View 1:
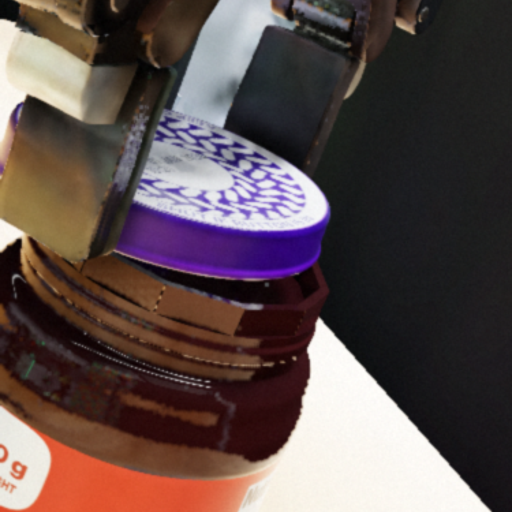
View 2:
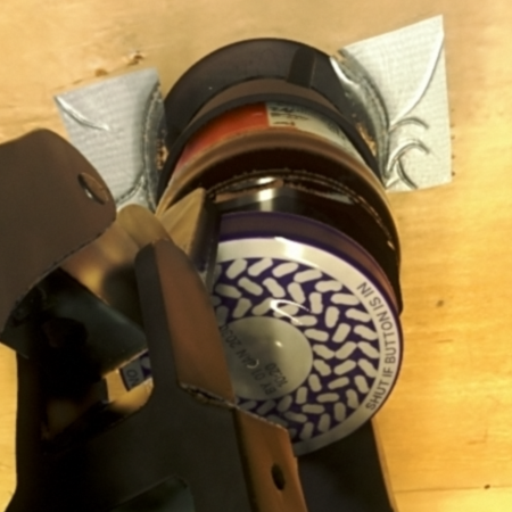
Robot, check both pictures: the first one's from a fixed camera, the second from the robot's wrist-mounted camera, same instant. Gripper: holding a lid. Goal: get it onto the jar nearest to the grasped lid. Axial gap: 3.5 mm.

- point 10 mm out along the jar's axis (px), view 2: [282, 329]
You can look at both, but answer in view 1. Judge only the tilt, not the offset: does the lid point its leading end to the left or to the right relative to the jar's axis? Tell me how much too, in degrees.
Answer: right, 4°
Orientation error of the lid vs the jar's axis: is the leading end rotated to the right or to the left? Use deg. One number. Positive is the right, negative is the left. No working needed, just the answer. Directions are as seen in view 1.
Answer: 4
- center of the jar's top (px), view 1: [193, 233]
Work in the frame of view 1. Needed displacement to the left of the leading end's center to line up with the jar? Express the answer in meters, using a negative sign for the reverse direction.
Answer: -0.0080
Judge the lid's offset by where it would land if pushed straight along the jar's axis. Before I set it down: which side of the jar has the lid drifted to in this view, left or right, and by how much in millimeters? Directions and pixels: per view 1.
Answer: Left, 8.0 millimeters
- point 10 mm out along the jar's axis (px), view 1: [212, 189]
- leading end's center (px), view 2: [259, 338]
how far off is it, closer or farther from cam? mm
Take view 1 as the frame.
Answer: farther, 1.3 mm
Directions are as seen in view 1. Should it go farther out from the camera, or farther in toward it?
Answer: Farther in toward the camera, 1.3 mm.
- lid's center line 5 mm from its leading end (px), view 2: [259, 351]
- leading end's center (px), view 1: [162, 201]
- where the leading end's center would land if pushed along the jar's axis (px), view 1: [156, 216]
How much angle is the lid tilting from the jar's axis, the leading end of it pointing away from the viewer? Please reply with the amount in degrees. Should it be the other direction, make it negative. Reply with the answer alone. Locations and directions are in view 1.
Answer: 1
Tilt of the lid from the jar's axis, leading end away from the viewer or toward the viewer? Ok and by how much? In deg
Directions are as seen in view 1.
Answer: away, 1°
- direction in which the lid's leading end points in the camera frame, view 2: [0.00, -0.53, 0.85]
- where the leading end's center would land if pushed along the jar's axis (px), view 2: [259, 331]
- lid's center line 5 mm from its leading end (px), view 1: [170, 178]
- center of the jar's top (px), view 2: [279, 307]
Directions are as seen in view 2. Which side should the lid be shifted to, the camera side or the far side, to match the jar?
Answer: The camera side, 6.1 mm.
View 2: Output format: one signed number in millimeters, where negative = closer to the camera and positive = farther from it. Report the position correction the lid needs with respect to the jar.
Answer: -6.1
